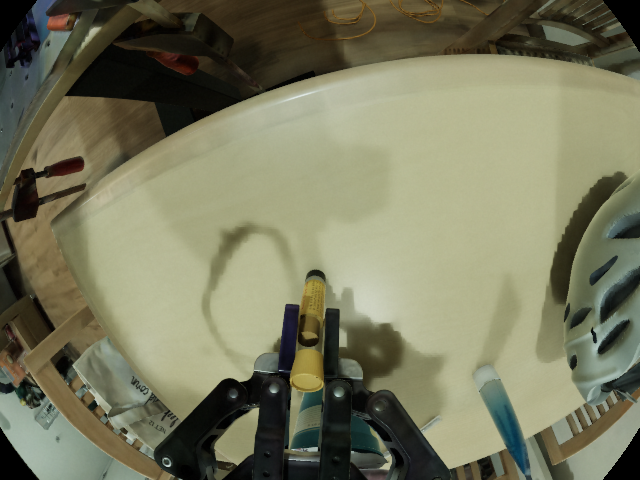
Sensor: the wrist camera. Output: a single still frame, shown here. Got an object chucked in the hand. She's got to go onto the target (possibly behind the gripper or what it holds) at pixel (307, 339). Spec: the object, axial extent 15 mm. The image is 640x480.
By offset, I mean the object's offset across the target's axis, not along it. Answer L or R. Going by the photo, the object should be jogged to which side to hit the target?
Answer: L
